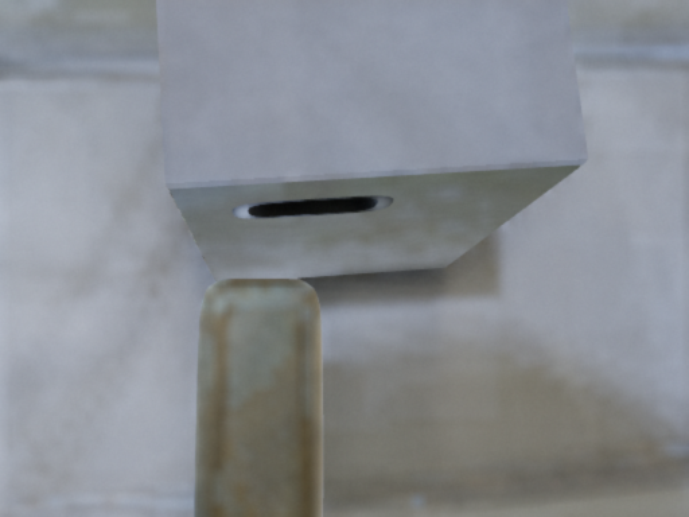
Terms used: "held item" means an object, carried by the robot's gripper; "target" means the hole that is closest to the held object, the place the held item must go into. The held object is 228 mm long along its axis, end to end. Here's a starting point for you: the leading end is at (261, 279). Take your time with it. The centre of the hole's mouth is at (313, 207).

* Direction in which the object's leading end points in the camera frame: [0.00, -0.98, 0.17]
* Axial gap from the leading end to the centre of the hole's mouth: 10.1 mm
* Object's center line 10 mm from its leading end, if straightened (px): (267, 362)
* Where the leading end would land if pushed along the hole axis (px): (255, 198)
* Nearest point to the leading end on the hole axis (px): (319, 282)
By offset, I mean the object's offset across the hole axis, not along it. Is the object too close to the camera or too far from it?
Too close
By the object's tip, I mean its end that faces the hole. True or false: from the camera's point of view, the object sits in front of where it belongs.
True
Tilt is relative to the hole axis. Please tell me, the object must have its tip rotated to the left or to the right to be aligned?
To the left.
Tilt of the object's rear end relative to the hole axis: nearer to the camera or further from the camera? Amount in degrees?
Nearer, 0.4°
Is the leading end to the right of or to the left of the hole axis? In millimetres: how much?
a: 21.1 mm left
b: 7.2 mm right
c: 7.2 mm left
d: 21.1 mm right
c
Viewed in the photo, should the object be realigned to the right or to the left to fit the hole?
Right
